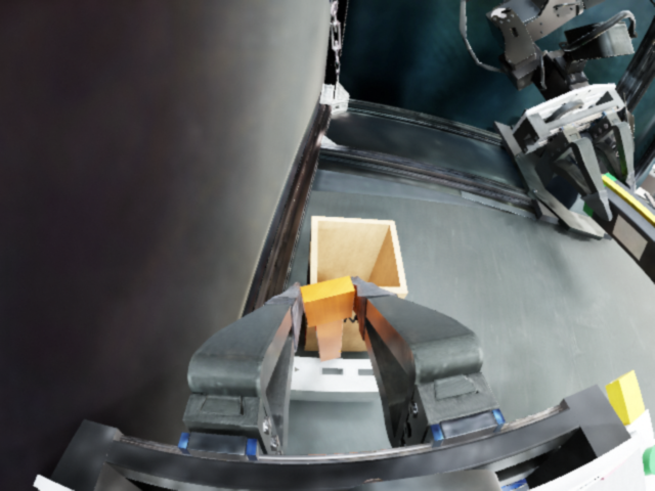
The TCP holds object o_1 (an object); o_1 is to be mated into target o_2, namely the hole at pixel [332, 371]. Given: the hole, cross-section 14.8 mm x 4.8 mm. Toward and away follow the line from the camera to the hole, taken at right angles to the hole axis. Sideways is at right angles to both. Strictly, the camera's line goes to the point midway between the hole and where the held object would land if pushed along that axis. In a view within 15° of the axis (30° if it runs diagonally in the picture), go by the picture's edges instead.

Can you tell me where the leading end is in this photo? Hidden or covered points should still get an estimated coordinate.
(330, 357)
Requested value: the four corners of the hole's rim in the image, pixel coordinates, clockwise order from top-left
(322, 367), (343, 368), (343, 375), (321, 374)
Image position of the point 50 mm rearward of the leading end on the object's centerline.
(328, 329)
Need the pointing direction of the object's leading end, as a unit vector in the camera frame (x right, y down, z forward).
[0.02, 0.62, 0.78]
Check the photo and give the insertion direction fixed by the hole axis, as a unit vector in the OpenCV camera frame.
[-0.09, 0.61, 0.79]
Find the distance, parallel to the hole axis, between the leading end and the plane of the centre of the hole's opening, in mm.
Hard to tell at this size: roughly 0 to 16 mm. A closer look would settle it.
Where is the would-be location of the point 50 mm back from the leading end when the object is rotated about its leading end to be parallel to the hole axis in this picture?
(339, 330)
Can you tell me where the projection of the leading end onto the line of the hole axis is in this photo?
(333, 370)
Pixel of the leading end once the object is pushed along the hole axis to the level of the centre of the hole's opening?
(329, 358)
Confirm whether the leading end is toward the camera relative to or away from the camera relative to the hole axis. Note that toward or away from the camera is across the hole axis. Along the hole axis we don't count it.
away
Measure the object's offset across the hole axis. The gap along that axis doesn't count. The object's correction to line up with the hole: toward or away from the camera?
Toward
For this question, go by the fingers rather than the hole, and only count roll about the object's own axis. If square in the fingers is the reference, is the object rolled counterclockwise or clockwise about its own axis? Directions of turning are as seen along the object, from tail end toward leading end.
counterclockwise
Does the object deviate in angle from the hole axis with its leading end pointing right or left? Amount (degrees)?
right, 6.4°
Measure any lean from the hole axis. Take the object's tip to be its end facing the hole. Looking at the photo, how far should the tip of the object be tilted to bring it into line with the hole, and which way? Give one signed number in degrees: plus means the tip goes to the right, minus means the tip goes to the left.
-6.4°
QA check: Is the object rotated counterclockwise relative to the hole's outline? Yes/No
Yes
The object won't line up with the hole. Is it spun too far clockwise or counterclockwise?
It's spun 15.5° too far counterclockwise.
